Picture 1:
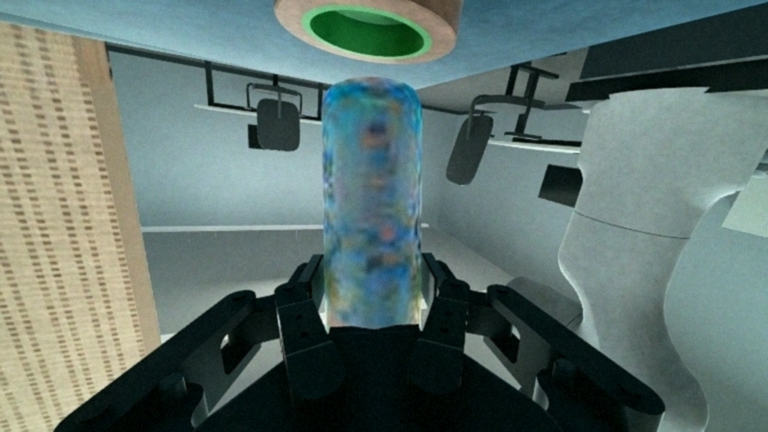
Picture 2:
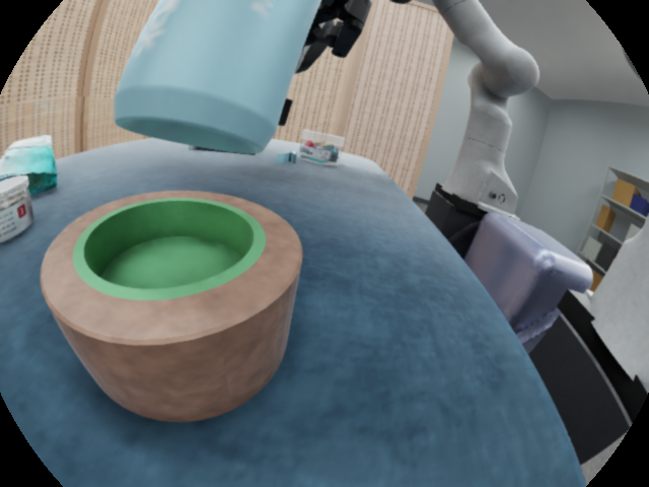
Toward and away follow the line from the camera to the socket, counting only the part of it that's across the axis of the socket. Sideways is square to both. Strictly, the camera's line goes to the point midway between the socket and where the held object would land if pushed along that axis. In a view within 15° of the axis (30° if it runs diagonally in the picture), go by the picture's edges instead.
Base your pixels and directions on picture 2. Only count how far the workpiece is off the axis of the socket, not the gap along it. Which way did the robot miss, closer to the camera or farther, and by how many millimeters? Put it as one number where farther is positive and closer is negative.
+4 mm
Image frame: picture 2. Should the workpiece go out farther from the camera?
No
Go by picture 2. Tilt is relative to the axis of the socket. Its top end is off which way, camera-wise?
Away from the camera.
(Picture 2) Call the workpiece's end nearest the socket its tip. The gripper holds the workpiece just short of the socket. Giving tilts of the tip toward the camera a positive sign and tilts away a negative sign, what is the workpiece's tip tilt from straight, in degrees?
+12°
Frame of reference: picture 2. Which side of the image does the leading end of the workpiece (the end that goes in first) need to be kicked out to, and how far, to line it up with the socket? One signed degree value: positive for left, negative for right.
-10°
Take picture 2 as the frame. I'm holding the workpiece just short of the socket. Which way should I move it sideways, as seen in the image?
Left.
